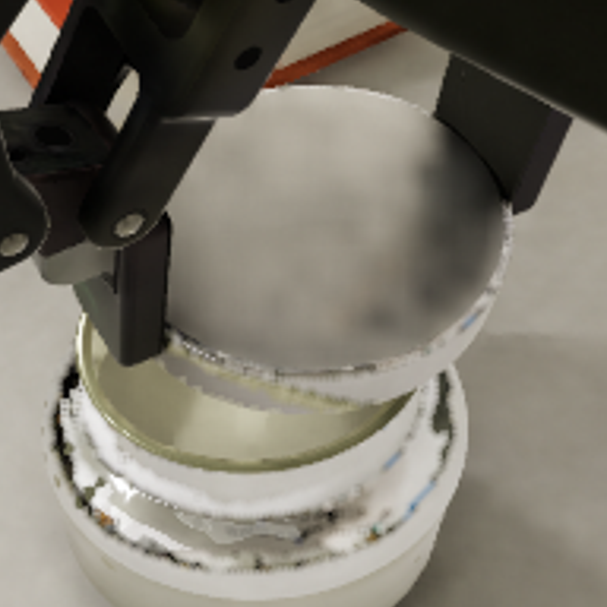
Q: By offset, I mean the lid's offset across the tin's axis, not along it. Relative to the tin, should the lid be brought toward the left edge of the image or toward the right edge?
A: It should be brought toward the left edge.
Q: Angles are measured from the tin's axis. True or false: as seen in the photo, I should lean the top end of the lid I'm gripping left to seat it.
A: True
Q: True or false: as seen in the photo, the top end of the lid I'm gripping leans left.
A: False
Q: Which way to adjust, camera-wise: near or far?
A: Near.
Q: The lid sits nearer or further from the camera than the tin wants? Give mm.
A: Further, 10.7 mm.
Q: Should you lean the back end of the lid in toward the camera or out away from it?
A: away
